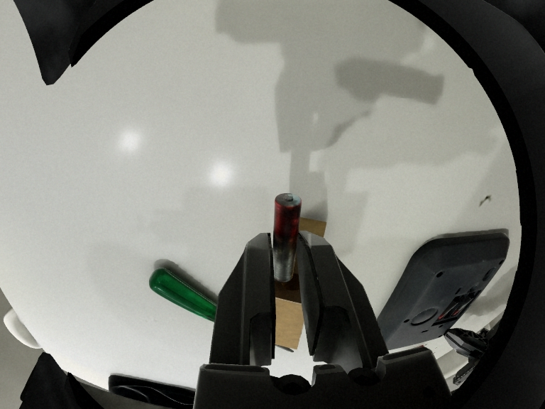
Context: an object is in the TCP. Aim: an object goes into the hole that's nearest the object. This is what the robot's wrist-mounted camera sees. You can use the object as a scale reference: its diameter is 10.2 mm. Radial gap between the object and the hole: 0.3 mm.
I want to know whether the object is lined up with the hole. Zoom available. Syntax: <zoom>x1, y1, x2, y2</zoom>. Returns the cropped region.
<zoom>250, 200, 350, 300</zoom>
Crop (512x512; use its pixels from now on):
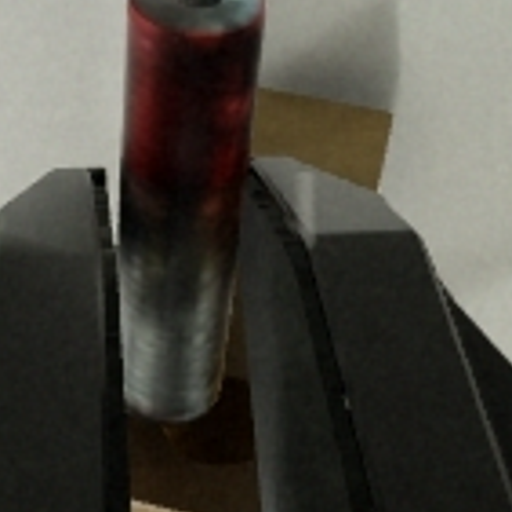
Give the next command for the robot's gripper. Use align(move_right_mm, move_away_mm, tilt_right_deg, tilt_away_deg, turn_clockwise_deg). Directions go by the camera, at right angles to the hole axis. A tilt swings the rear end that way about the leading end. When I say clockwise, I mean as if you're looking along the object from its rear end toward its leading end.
align(5.3, -2.0, -1, -1, 0)
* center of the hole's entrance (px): (219, 419)
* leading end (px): (165, 389)
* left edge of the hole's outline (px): (161, 414)
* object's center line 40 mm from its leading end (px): (194, 32)
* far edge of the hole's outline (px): (223, 375)
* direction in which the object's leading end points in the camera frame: [-0.03, 0.84, 0.55]
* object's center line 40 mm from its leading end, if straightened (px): (187, 36)
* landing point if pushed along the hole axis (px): (164, 398)
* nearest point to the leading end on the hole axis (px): (220, 410)
